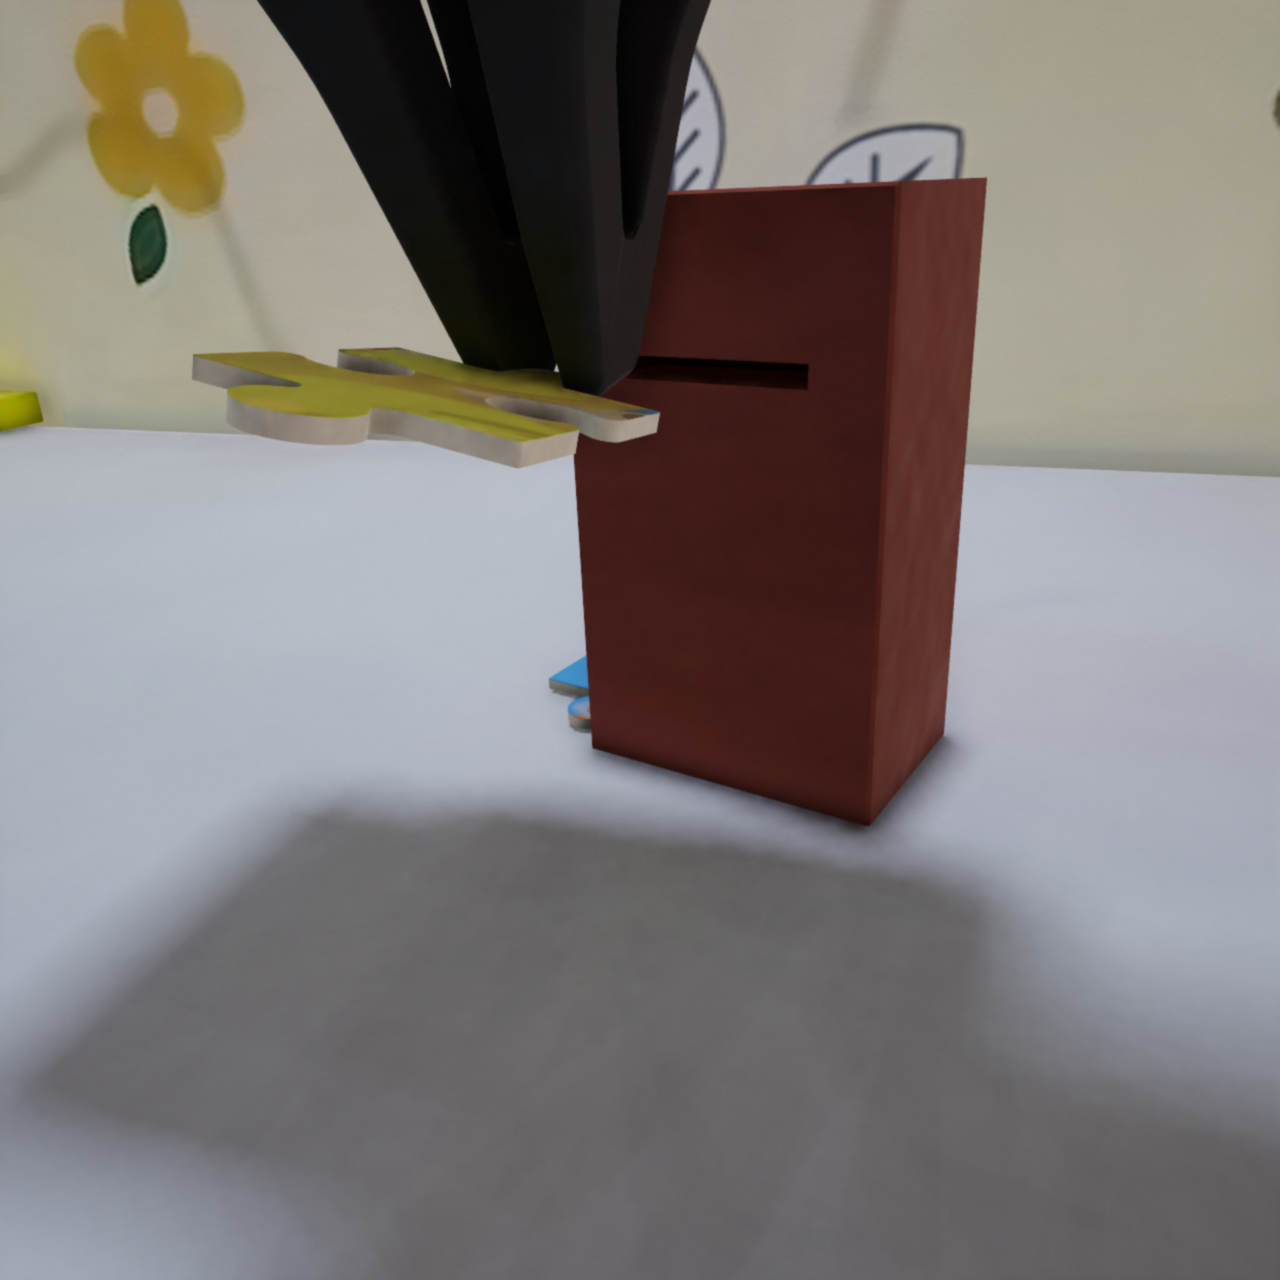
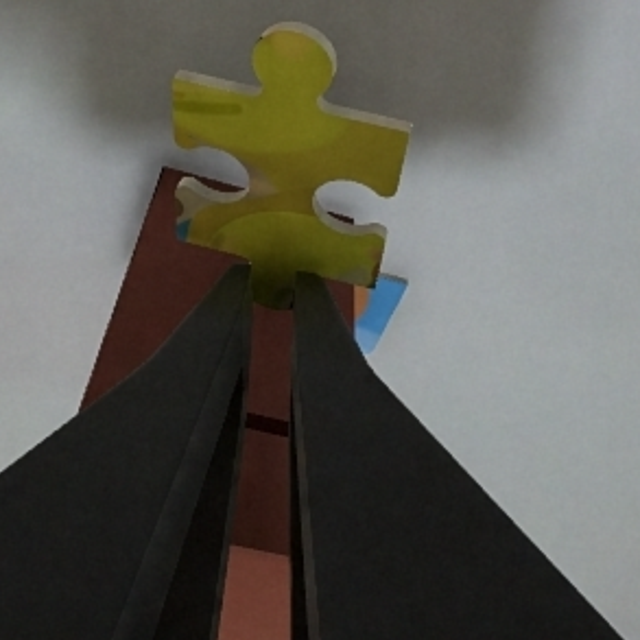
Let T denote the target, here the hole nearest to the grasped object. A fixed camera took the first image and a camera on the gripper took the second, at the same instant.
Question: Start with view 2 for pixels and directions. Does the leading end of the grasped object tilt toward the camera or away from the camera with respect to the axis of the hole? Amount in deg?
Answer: away, 9°
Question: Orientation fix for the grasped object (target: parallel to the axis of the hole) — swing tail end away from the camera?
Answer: yes
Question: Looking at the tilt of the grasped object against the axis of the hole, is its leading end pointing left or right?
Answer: right
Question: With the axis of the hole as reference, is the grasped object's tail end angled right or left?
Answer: left
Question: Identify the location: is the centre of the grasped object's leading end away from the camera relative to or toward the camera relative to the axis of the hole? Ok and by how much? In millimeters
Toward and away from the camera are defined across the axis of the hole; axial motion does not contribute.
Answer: toward, 4 mm
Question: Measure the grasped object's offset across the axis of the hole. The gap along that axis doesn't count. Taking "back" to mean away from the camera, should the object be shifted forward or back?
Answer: back
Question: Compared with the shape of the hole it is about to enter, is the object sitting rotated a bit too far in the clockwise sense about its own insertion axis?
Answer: Yes
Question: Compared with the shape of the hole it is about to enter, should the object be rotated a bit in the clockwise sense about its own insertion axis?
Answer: No
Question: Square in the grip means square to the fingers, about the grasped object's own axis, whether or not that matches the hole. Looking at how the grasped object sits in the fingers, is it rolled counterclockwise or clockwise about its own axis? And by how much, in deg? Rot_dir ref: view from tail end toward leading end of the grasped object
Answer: clockwise, 13°
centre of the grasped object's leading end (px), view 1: [566, 383]
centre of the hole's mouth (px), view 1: [703, 371]
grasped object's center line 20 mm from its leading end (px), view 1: [475, 393]
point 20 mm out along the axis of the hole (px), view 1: [619, 396]
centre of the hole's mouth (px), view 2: [234, 417]
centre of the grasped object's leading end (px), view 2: [272, 303]
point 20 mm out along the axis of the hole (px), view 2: [265, 344]
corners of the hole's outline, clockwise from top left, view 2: [151, 390], [316, 427], [315, 443], [147, 405]
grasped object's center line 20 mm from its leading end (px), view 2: [280, 212]
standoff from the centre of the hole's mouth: 33 mm
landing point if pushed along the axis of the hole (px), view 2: [218, 433]
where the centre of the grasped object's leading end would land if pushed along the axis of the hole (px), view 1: [718, 343]
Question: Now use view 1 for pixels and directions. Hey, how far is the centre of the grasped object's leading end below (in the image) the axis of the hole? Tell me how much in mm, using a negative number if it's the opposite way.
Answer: -3
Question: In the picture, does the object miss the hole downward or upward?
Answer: It misses upward in the picture.
